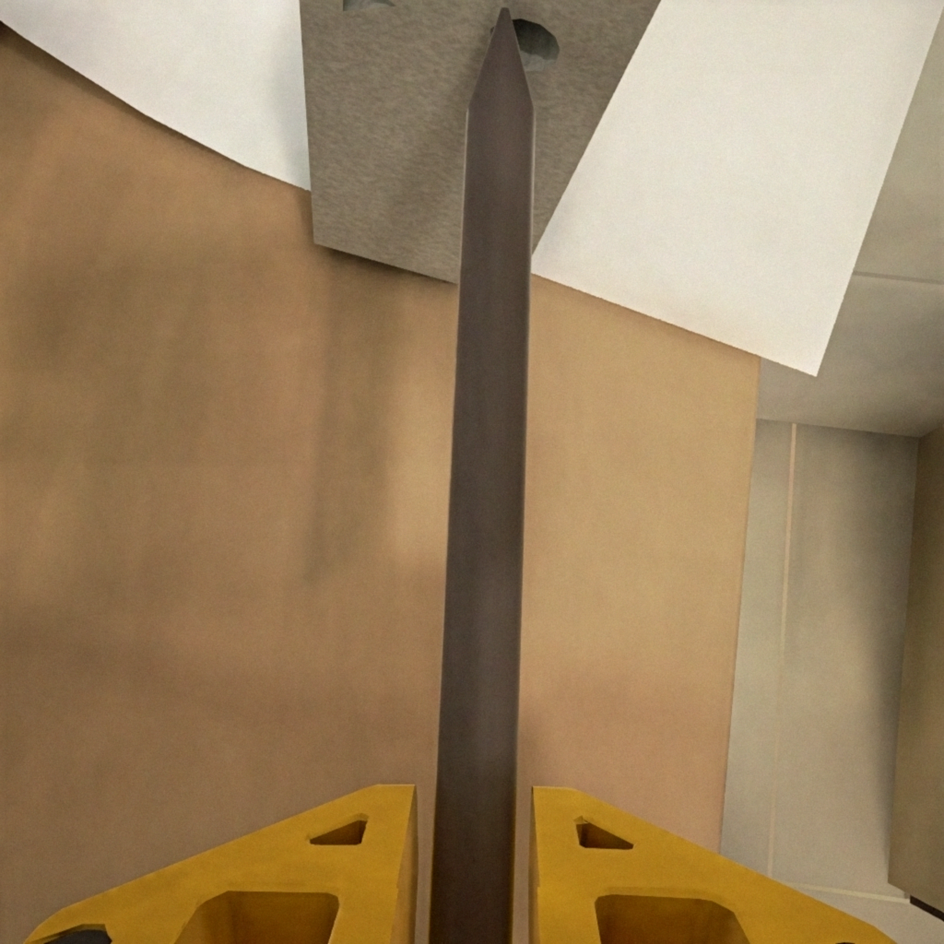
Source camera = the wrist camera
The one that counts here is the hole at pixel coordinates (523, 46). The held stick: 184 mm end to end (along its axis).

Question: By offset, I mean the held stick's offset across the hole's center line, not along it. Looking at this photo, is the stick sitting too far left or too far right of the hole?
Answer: It's sitting too far left.
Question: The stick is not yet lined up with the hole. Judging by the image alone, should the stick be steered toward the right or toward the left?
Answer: Toward the right
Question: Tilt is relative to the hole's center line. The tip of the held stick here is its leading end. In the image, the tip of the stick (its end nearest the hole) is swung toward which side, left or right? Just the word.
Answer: left
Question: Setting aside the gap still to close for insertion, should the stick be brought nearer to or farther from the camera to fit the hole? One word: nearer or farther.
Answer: farther
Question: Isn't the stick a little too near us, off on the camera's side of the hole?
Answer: Yes
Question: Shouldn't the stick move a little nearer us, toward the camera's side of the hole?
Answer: No
